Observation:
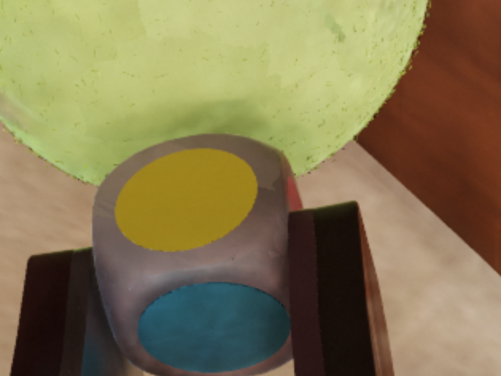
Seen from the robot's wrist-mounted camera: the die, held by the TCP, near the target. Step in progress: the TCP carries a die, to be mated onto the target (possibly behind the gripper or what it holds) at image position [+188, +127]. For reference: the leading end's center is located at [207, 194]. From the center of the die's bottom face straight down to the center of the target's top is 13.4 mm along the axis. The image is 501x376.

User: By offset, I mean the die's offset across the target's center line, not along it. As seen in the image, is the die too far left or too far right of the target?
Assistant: Too far right
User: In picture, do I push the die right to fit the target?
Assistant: No
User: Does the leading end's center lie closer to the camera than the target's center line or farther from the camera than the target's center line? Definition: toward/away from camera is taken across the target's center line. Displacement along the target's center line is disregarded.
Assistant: Closer
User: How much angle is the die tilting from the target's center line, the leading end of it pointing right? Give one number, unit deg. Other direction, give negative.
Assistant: -0.4
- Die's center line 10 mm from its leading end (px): [208, 262]
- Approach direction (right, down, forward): [-0.06, -0.67, 0.74]
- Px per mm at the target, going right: 8.6
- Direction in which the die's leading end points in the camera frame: [-0.06, -0.67, 0.74]
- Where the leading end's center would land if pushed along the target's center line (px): [206, 111]
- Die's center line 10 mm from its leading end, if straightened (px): [208, 262]
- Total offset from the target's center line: 3.3 mm
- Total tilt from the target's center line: 0.5 deg
